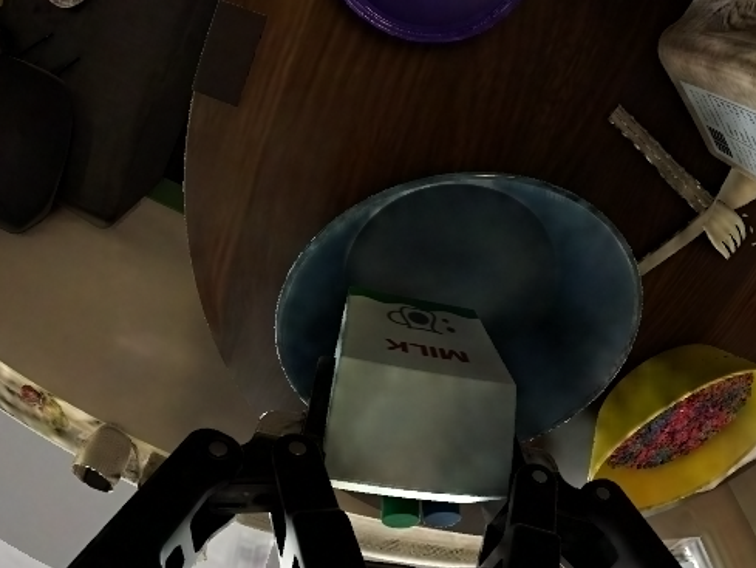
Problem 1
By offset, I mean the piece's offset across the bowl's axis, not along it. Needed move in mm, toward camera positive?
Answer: -21.3 mm
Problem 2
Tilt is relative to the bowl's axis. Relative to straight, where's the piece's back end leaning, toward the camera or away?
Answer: It's leaning toward the camera.
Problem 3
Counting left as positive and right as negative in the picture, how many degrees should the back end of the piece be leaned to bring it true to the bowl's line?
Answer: 5°
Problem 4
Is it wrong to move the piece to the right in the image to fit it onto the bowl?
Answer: No
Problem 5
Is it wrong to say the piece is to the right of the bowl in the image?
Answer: Yes
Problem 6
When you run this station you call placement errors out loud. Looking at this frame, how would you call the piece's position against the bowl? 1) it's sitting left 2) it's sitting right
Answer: 1
